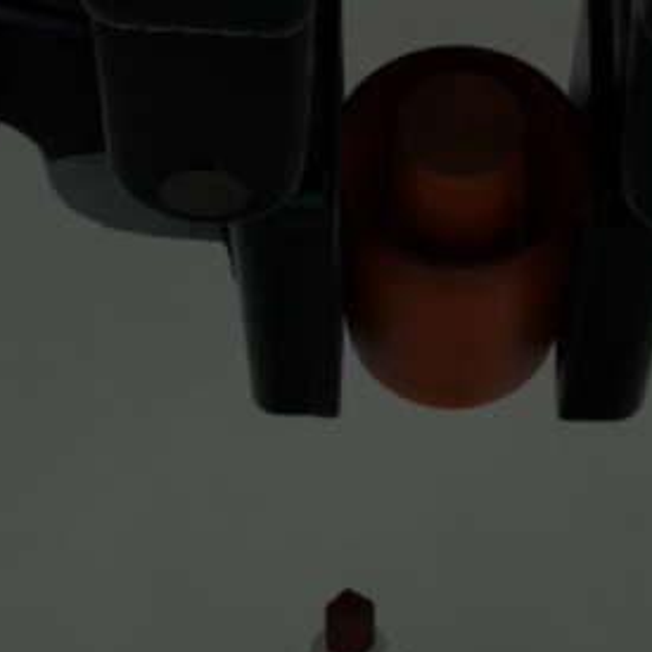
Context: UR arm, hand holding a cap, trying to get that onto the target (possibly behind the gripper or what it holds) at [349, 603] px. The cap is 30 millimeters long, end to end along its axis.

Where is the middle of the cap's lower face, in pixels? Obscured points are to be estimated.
x=451, y=313

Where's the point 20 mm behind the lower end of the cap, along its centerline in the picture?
x=457, y=195

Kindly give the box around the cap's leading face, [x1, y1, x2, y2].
[345, 219, 558, 410]

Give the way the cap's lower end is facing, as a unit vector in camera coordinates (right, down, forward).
[-0.04, 0.36, 0.93]

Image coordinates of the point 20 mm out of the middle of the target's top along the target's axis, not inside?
x=346, y=446

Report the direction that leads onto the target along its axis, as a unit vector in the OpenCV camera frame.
[-0.03, 0.74, 0.68]

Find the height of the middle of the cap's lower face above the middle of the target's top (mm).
35

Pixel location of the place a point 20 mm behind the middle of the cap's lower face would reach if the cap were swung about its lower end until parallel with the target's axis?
x=456, y=109

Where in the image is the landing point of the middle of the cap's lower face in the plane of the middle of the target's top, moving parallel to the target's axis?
x=444, y=602

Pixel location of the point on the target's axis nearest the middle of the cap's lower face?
x=343, y=314

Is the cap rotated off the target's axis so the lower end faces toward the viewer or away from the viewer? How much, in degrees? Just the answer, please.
26 deg away

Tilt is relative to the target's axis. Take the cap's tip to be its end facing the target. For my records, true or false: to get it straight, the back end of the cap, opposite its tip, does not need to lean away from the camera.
False

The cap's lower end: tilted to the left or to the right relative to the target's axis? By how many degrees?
0 deg

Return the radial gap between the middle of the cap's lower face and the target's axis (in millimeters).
9
